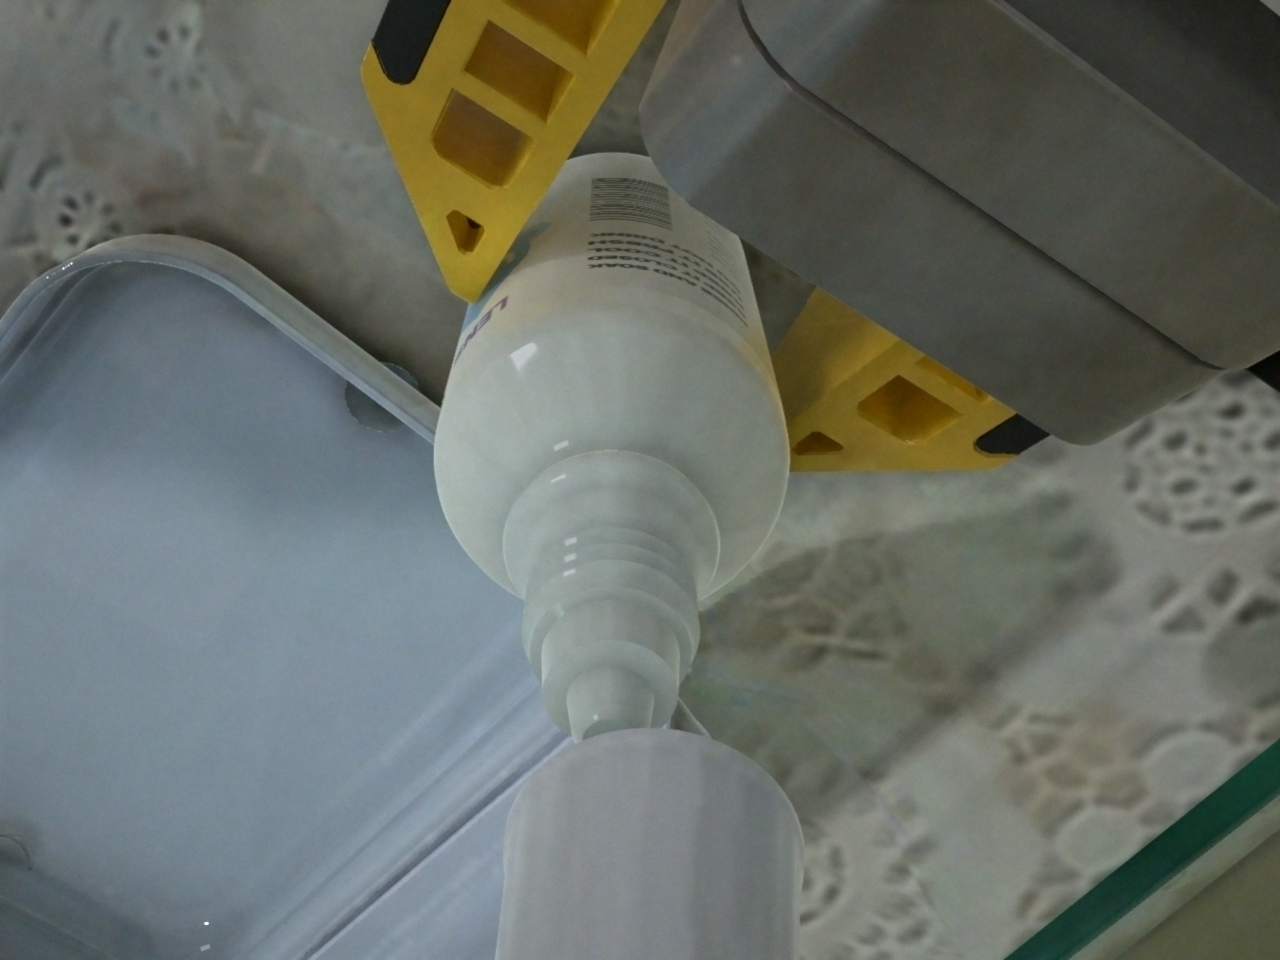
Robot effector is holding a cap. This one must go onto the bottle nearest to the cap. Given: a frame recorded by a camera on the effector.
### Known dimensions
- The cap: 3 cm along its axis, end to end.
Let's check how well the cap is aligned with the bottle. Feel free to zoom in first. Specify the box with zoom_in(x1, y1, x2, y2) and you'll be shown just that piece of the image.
zoom_in(510, 540, 930, 960)
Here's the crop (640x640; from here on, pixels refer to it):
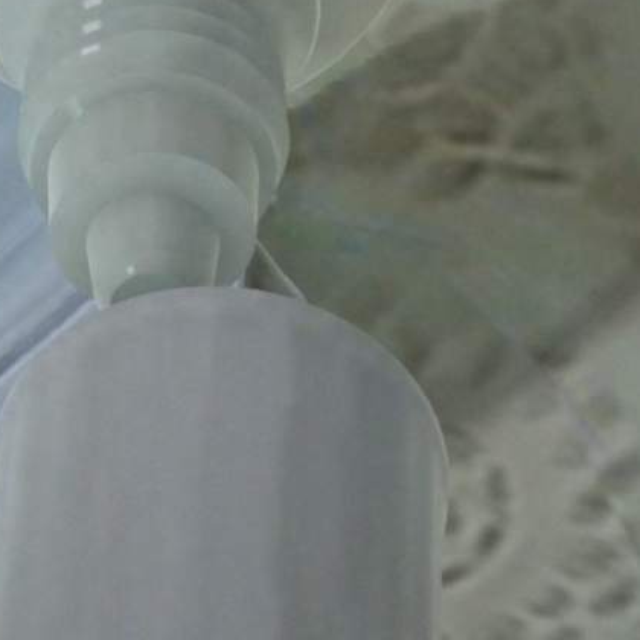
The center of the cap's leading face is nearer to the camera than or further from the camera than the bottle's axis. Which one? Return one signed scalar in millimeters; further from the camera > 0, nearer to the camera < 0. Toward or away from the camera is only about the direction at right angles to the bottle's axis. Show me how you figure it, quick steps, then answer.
Leading end at (219, 472), bottle at (152, 305)
Gap along the axis ≈ 11.4 mm
Pushed straight on, it lands at (216, 331)
Its miss has a component of 25.2 px further from the camera
Scale that way ≈ 13.02 px/mm
Offset = 25.2 / 13.02 = 1.9 mm
So: 1.9
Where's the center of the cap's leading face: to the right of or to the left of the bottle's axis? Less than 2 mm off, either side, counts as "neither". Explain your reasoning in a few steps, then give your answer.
Leading end at (219, 472), bottle at (152, 305)
Gap along the axis ≈ 11.4 mm
Pushed straight on, it lands at (216, 331)
Its miss has a component of 64.6 px to the right
Scale that way ≈ 16.86 px/mm
Offset = 64.6 / 16.86 = 3.8 mm
So: right
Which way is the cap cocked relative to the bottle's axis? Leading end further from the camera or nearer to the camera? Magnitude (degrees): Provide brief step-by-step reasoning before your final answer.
Leading end at (219, 472)
10 mm back along its center line: (210, 603)
If it were straight, that would be at (221, 619)
The difference has a component of 14.7 px nearer to the camera
At about 14.02 px/mm, that's 14.7 / 14.02 = 1.0 mm
Its rear end leans asin(1.0 / 10) = 6° that way, so its leading end points further from the camera
So: 6° further
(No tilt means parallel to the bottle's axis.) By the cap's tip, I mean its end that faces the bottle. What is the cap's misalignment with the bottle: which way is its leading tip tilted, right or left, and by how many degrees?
Right, 3 degrees
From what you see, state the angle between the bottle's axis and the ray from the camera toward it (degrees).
41
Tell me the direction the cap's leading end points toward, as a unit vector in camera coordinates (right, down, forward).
[0.05, -0.39, 0.92]
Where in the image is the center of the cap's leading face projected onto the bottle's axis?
(148, 445)
